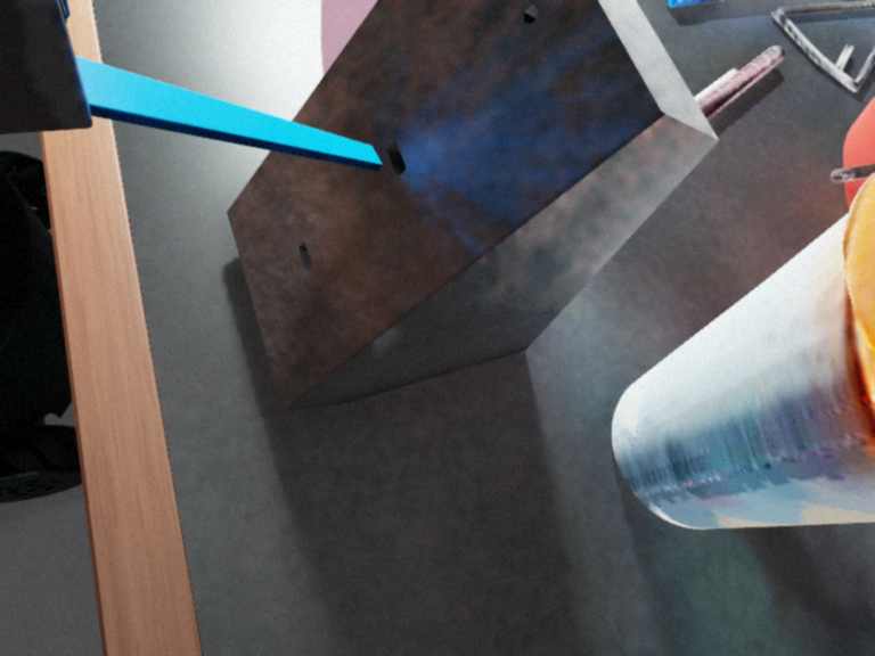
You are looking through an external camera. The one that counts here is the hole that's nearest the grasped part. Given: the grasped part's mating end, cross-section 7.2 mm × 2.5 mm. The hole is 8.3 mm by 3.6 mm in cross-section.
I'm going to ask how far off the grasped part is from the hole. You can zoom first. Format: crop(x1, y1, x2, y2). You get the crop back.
crop(260, 60, 440, 240)
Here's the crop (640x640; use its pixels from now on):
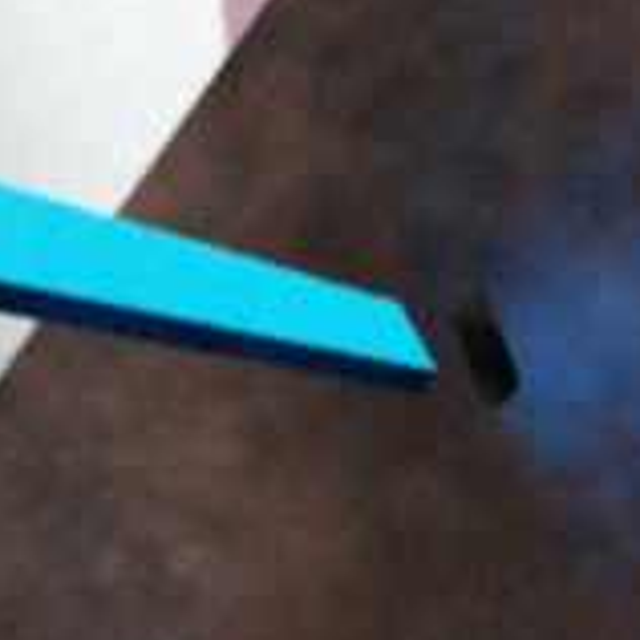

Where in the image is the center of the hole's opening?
x=485, y=351

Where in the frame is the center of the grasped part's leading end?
x=415, y=351

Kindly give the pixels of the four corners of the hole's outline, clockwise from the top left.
x=481, y=284, x=522, y=385, x=490, y=418, x=450, y=318

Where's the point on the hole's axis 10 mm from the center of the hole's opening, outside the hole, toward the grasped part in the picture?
x=367, y=325

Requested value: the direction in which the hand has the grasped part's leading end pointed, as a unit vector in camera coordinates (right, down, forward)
[0.68, -0.01, 0.74]

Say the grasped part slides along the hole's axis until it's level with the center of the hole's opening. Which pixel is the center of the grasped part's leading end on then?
x=453, y=359

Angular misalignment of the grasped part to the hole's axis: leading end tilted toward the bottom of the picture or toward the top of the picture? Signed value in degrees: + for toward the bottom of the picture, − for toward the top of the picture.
1

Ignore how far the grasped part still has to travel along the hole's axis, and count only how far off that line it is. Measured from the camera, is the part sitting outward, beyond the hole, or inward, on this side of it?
Outward

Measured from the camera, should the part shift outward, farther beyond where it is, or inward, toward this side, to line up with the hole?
Inward

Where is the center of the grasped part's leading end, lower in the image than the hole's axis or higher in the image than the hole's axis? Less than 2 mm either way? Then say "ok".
ok

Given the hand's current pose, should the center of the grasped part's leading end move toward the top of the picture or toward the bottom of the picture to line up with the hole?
Up
